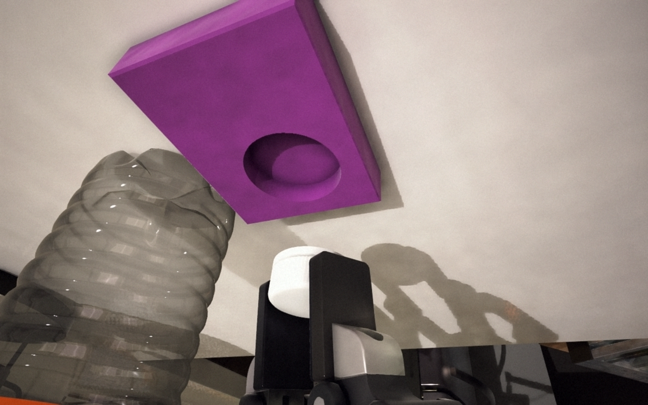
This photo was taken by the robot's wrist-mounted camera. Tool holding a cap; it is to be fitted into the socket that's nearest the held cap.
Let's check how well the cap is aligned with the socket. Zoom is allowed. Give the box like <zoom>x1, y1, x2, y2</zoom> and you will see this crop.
<zoom>160, 80, 420, 340</zoom>
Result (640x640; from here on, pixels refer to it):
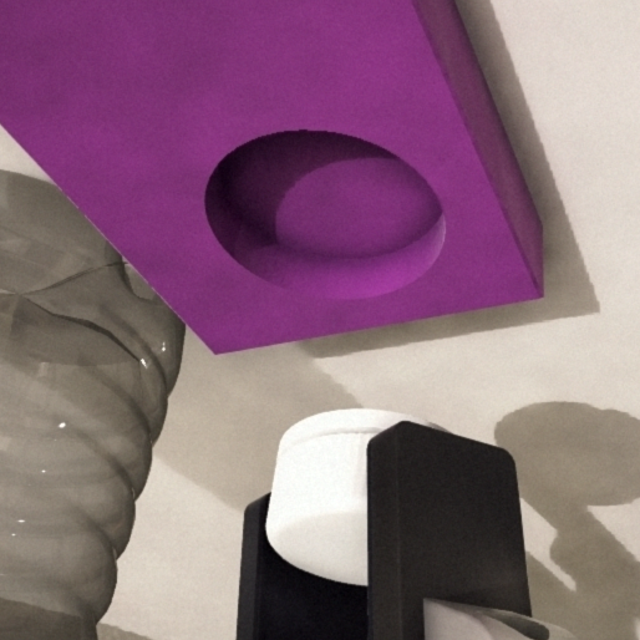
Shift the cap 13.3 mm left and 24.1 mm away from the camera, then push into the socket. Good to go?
No. That move goes the wrong way. Shift the cap 13.3 mm left and 24.1 mm towards the camera. Then slide it straight in.
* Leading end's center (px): [377, 460]
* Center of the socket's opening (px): [325, 223]
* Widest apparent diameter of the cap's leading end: 196 px
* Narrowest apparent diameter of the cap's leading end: 93 px
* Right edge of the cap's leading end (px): [473, 473]
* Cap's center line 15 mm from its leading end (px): [366, 552]
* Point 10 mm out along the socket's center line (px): [315, 274]
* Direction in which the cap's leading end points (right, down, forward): [0.08, -0.78, 0.62]
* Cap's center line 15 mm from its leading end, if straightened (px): [365, 552]
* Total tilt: 0.4°
